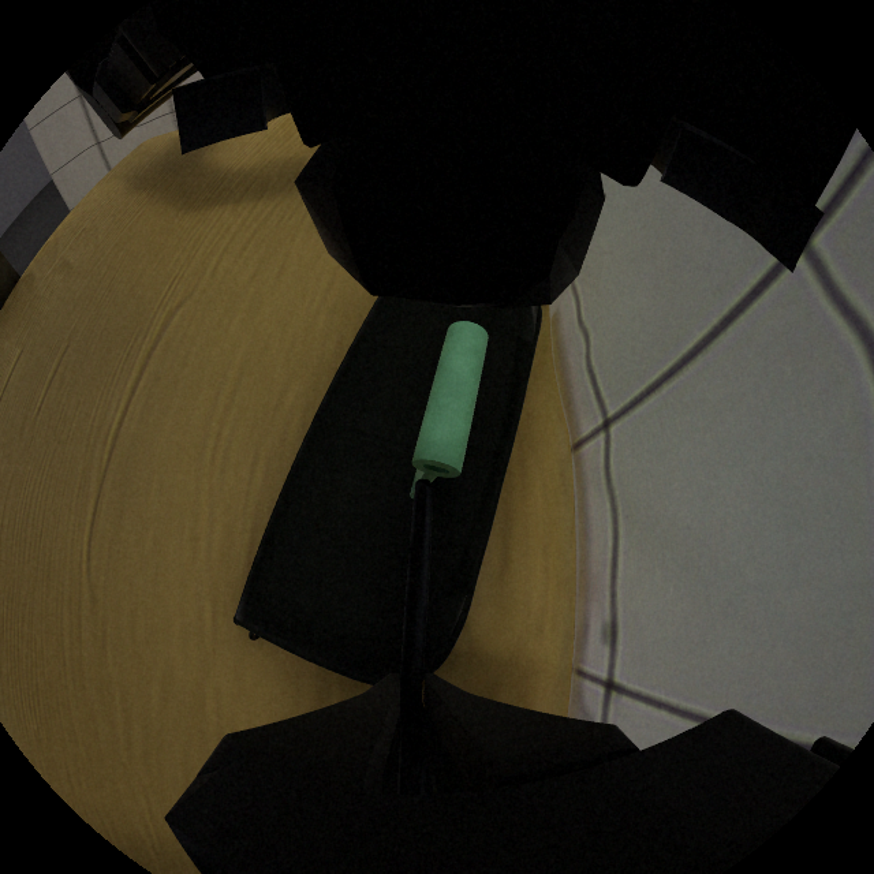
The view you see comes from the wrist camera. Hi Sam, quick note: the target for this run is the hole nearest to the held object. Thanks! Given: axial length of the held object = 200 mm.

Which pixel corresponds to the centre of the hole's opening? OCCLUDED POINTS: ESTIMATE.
[436, 468]

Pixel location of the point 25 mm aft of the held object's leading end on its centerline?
[417, 568]

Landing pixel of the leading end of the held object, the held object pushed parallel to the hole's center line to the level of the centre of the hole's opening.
[426, 469]

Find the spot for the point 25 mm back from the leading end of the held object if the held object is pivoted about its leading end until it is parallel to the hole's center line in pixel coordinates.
[401, 569]

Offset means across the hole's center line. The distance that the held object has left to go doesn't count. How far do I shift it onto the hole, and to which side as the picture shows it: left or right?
2.5 mm to the right

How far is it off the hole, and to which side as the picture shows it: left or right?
2.5 mm to the left

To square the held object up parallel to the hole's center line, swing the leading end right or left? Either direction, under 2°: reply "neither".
right

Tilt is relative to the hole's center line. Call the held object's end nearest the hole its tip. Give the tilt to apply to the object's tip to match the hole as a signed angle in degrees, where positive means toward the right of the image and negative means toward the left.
+9°

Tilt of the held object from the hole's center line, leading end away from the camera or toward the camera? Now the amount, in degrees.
16° toward

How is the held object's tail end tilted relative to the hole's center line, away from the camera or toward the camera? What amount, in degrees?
16° away

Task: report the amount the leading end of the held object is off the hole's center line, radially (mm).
3.4
